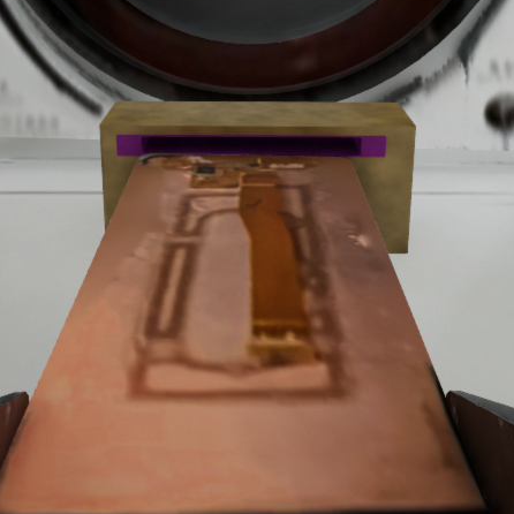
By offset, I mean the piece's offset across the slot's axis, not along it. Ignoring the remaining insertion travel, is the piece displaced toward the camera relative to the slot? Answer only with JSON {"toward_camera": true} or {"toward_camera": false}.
{"toward_camera": false}
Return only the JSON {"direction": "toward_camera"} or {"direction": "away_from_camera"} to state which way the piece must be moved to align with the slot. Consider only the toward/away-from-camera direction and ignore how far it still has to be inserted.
{"direction": "toward_camera"}
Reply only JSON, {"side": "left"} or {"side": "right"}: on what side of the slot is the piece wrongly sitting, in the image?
{"side": "left"}
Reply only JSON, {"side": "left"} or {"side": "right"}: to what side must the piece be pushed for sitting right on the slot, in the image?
{"side": "right"}
